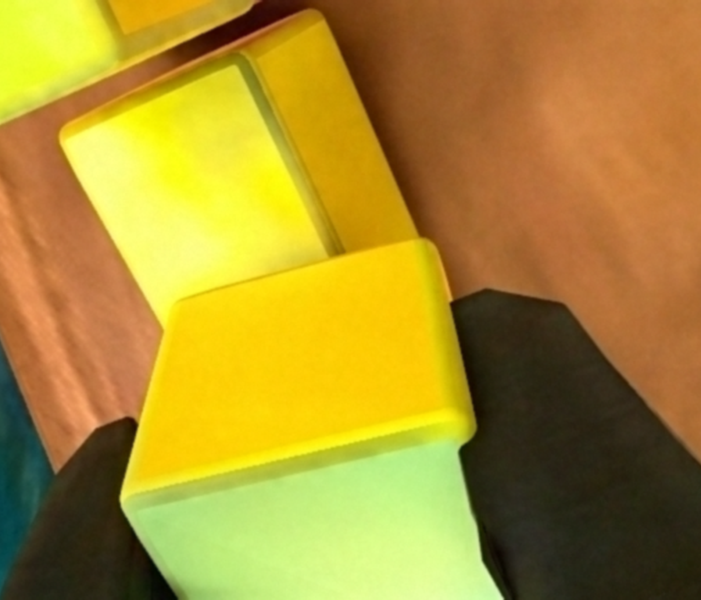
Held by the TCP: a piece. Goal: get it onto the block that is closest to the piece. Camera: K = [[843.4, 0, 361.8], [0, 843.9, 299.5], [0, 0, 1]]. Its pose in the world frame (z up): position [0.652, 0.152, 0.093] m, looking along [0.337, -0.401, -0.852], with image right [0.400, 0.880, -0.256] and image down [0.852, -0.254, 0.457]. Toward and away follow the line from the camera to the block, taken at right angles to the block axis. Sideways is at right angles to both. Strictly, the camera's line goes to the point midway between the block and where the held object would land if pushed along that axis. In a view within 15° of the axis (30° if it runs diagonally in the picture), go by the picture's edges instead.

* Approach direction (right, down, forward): [0.26, -0.46, 0.85]
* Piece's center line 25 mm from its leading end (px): (339, 541)
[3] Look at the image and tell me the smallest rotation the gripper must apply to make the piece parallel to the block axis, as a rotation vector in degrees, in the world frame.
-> [13, -12, 0]
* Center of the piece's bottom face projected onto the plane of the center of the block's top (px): (355, 331)
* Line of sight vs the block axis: 37°
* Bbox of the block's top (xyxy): [45, 42, 450, 520]
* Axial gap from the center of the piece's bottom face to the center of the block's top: 8.2 mm
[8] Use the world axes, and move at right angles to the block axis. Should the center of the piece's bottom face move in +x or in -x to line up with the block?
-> -x
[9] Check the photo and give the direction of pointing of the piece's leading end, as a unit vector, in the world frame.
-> [-0.21, -0.22, -0.95]
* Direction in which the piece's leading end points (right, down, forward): [-0.03, -0.56, 0.83]
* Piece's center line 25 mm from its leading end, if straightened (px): (257, 514)
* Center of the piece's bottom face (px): (337, 366)
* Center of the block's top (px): (256, 317)
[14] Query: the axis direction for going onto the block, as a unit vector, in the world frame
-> [0.00, 0.00, -1.00]
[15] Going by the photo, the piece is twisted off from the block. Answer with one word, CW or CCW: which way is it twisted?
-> CW
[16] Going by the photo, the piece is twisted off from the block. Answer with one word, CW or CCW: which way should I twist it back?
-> CCW
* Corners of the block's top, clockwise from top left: (45, 132), (241, 42), (450, 487), (267, 520)
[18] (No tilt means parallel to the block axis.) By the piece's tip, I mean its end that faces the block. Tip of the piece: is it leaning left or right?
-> Left.
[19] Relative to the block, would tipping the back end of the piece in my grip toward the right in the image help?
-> No
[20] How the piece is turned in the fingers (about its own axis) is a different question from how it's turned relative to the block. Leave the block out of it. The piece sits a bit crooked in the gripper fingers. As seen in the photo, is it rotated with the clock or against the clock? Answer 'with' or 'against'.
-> with
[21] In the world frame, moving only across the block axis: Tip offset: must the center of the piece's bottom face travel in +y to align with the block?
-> No
